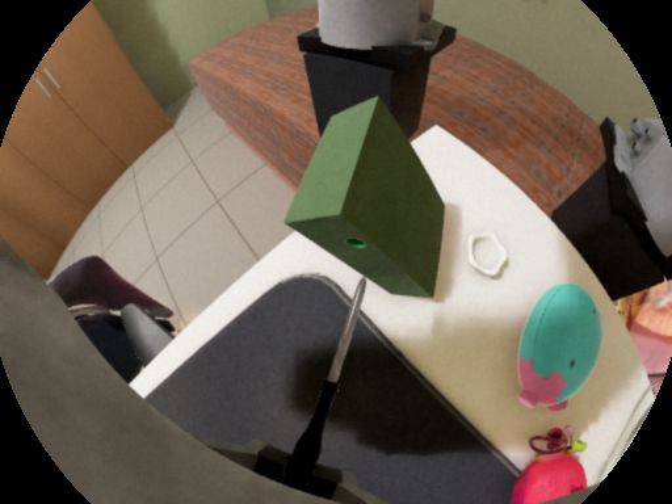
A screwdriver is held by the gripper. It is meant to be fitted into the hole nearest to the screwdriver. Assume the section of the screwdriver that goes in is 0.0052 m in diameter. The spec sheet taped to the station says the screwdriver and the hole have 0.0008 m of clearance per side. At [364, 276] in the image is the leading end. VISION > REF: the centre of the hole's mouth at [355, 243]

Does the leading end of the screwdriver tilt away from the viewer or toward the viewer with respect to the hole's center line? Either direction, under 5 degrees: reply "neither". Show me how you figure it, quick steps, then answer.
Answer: Leading end at [364, 276]
50 mm back along its center line: [319, 418]
If it were straight, that would be at [322, 420]
The difference has a component of 1.3 px away from the viewer
At about 1.0 px/mm, that's 1.3 / 1.0 = 1.3 mm
Its tail end leans asin(1.3 / 50) = 1° that way, so its leading end points toward the viewer
=> neither
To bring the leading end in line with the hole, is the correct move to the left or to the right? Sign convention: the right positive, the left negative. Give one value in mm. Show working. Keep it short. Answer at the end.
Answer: Leading end at [364, 276], hole at [355, 243]
Gap along the axis ≈ 9.2 mm
Pushed straight in, it lands at [371, 251]
Its miss has a component of 16.7 px to the right
Scale that way ≈ 2.95 px/mm
Offset = 16.7 / 2.95 = 5.7 mm
=> -5.7
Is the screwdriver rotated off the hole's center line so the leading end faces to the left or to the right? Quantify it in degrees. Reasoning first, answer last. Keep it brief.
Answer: Leading end at [364, 276]
50 mm back along its center line: [319, 418]
If it were straight, that would be at [322, 420]
The difference has a component of 3.4 px to the left
At about 3.12 px/mm, that's 3.4 / 3.12 = 1.1 mm
Its tail end leans asin(1.1 / 50) = 1° that way, so its leading end points to the right
=> right, 1 degree
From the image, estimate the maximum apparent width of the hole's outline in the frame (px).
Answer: 21 px
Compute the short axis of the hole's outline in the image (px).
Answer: 8 px
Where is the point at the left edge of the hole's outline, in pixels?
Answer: [345, 240]
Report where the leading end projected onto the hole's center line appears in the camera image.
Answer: [348, 268]
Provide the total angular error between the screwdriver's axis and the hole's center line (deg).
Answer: 2 degrees
